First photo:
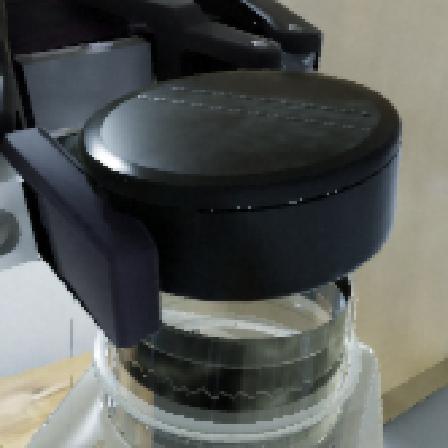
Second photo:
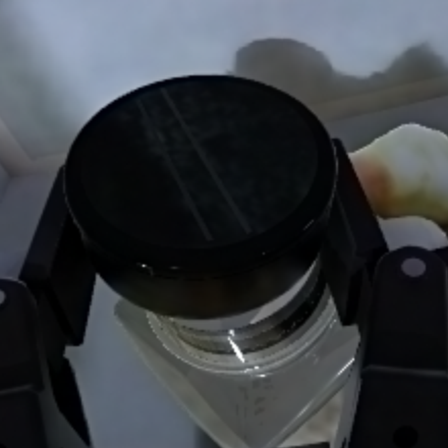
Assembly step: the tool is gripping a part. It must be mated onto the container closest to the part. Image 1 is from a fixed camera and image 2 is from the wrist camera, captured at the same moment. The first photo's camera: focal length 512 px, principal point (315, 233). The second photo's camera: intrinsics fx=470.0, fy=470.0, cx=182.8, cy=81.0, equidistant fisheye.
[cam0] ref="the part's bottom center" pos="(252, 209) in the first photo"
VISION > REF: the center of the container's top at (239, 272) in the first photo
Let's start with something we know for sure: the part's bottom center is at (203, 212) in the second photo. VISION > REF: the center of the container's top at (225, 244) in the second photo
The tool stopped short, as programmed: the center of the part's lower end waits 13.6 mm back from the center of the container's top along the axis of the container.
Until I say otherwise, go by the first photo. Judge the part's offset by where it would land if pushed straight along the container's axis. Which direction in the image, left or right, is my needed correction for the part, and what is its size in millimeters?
Left, 1.4 mm

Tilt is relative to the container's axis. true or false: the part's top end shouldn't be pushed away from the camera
false

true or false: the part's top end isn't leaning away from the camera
true

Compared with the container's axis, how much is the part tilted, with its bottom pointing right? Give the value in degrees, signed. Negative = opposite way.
9.6

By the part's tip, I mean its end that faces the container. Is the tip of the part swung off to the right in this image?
Yes.
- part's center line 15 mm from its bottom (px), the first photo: (245, 137)
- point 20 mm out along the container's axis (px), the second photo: (200, 196)
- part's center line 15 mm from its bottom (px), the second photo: (199, 165)
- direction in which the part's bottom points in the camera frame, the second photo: [0.09, 0.82, 0.57]
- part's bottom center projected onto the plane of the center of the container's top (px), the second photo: (219, 243)
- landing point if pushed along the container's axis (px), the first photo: (246, 272)

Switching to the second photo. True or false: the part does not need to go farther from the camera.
True

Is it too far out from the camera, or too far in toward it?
Too far out from the camera, 1.1 mm.
